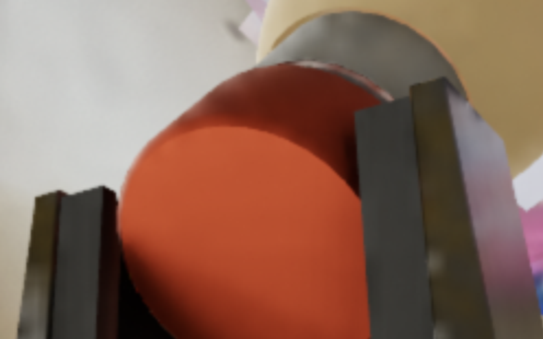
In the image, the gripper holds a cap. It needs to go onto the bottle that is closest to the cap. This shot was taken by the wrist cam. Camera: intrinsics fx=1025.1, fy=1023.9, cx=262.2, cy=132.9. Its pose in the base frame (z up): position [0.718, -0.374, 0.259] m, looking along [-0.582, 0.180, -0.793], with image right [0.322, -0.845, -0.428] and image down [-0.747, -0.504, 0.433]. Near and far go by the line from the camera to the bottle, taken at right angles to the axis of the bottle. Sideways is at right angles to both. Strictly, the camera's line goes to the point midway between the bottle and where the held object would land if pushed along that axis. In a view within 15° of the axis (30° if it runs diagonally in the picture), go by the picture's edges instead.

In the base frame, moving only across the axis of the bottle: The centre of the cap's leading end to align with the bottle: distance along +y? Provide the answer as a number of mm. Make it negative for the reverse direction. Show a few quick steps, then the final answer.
Move right ≈ -0.1 mm, along [-0.19, -0.98, 0.00]
Move to the far side ≈ -2.2 mm, along [-0.98, 0.19, 0.00]
y: -0.1 × -0.98 + -2.2 × 0.19 = -0.3 mm
=> -0.3
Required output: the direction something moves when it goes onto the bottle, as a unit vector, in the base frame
[0.00, 0.00, -1.00]
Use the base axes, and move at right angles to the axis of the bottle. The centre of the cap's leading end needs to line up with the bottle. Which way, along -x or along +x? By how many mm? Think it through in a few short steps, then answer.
Move right ≈ -0.1 mm, along [-0.19, -0.98, 0.00]
Move to the far side ≈ -2.2 mm, along [-0.98, 0.19, 0.00]
x: -0.1 × -0.19 + -2.2 × -0.98 = 2.2 mm
=> +x, 2.2 mm
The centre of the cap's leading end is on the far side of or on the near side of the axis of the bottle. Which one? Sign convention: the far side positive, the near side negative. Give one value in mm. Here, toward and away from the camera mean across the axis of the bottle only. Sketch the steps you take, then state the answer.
Leading end at (299, 194), bottle at (322, 164)
Gap along the axis ≈ 6.4 mm
Pushed straight on, it lands at (315, 174)
Its miss has a component of 11.6 px to the far side
Scale that way ≈ 5.3 px/mm
Offset = 11.6 / 5.3 = 2.2 mm
=> 2.2
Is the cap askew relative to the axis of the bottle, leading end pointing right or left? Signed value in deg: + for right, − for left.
-1
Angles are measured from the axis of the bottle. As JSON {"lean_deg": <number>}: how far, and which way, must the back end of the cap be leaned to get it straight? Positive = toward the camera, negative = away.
{"lean_deg": -6}
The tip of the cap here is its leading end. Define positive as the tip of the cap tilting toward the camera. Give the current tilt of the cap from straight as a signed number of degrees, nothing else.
-6
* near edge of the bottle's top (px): (389, 84)
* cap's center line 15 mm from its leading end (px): (261, 241)
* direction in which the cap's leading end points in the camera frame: [0.36, -0.37, 0.86]
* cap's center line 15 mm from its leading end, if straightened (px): (254, 248)
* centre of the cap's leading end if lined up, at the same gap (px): (305, 185)
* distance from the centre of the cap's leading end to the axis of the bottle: 2.2 mm
